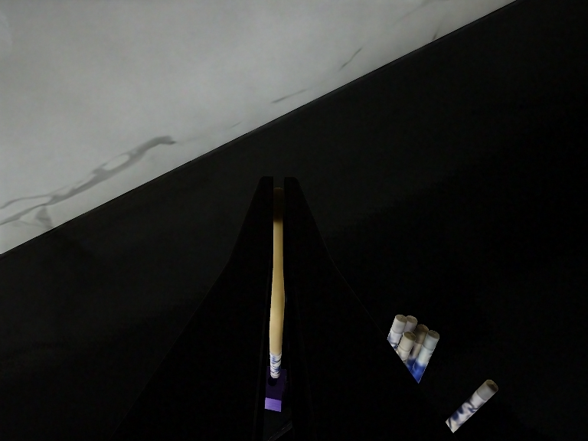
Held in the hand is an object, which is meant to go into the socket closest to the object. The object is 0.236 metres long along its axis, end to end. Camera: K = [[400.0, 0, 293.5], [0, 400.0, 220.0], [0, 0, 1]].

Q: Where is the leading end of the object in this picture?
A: (275, 373)
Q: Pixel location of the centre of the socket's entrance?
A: (272, 381)
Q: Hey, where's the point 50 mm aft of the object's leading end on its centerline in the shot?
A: (275, 358)
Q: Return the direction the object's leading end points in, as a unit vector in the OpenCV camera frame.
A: [-0.04, 0.53, 0.85]
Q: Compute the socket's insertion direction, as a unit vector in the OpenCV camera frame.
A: [-0.03, 0.60, 0.80]
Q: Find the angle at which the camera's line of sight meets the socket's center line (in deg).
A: 15°
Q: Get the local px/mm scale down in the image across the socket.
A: 1.2
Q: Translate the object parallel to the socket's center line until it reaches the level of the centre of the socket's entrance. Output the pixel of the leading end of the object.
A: (275, 387)
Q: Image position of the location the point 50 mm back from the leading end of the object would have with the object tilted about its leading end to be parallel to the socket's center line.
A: (275, 351)
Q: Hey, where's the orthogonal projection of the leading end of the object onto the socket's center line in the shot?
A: (271, 366)
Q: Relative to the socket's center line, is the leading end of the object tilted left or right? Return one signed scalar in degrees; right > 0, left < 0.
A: -1
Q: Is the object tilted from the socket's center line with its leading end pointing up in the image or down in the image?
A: up
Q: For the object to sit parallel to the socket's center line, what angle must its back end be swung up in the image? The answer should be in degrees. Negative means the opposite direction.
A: 5
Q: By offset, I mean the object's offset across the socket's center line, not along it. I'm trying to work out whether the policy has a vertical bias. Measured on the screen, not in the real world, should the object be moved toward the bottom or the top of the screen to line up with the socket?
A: Top
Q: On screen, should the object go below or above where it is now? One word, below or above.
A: above
